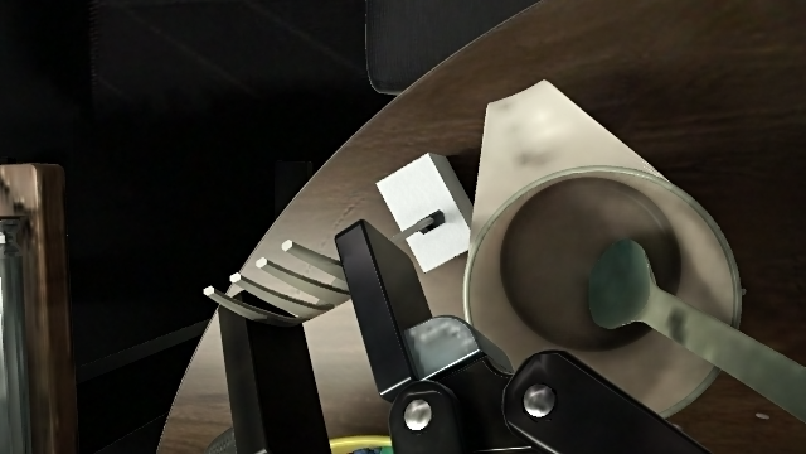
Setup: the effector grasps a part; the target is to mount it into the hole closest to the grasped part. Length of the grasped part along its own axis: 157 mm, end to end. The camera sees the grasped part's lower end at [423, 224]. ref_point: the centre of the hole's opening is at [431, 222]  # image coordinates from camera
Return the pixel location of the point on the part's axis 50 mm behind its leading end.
[397, 240]
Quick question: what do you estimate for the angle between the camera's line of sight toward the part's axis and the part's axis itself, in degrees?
11.8°
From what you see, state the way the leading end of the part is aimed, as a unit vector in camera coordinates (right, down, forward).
[0.20, -0.11, 0.97]
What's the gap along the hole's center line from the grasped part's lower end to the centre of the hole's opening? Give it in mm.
Unclear when looking along the axis: about 0 to 16 mm. A look from the side would settle it.
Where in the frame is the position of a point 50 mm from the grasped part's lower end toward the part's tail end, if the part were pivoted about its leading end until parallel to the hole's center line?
[391, 233]
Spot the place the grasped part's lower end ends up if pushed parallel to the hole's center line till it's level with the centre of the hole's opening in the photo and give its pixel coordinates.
[424, 224]
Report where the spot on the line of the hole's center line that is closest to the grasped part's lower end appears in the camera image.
[429, 222]
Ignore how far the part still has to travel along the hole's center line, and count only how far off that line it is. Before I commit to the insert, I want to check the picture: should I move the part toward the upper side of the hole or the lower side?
Move it toward the upper side in the picture.
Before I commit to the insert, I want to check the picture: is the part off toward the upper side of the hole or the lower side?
It's off toward the lower side in the picture.
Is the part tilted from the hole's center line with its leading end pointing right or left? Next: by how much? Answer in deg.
left, 2.3°
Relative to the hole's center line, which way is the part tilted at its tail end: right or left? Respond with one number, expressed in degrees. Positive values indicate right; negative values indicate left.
+2.3
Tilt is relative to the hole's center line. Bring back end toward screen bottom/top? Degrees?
Toward screen top, 2.9°
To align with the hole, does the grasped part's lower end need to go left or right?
right
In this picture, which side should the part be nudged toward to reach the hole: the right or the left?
It should be nudged toward the right.
